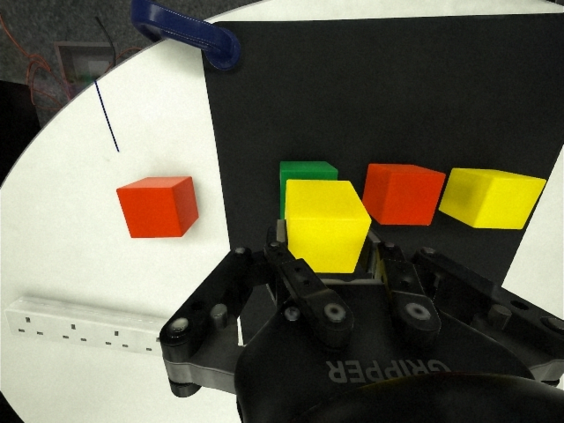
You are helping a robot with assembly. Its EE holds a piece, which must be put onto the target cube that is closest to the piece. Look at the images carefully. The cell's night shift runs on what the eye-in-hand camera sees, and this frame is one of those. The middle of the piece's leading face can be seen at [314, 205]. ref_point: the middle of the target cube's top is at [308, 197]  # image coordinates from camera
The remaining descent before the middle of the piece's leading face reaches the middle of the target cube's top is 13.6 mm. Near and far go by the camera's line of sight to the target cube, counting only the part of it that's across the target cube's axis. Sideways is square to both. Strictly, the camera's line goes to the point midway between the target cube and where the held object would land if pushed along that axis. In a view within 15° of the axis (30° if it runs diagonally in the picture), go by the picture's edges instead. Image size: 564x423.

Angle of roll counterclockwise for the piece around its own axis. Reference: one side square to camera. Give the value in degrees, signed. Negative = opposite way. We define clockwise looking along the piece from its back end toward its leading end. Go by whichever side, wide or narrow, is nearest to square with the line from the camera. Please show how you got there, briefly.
Across its leading end, its midline runs from [285, 205] to [343, 206]
Square to the camera, that would run from [286, 212] to [344, 198]
So it's rolled about 18° clockwise
Answer: -18
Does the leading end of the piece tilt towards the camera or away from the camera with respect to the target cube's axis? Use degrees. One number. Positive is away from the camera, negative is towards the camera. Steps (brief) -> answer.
Leading end at [314, 205]
30 mm back along its center line: [320, 229]
If it were straight, that would be at [321, 220]
The difference has a component of 8.2 px away from the camera
At about 1.25 px/mm, that's 8.2 / 1.25 = 6.6 mm
Its back end leans asin(6.6 / 30) = 13° that way, so its leading end points towards the camera
Answer: -13
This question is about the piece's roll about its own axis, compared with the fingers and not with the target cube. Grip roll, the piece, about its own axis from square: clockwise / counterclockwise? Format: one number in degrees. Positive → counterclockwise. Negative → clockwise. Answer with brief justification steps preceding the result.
Across its leading end, its midline runs from [285, 205] to [343, 206]
Square in the fingers, that would run from [285, 205] to [344, 205]
So it's rolled about 1° clockwise
Answer: -1
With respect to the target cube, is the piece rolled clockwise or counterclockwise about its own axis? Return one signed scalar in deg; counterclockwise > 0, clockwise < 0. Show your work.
Across its leading end, its midline runs from [285, 205] to [343, 206]
Matched to the target cube, that would run from [285, 205] to [344, 205]
So it's rolled about 1° clockwise
Answer: -1
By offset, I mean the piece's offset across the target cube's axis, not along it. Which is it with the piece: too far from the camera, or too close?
Too far from the camera, 4.0 mm.
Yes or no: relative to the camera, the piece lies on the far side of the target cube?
Yes
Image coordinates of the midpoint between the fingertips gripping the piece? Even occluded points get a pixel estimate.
[317, 229]
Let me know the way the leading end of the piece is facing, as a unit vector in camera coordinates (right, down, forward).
[-0.01, -0.59, 0.81]
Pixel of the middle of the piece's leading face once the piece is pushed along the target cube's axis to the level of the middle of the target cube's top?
[312, 200]
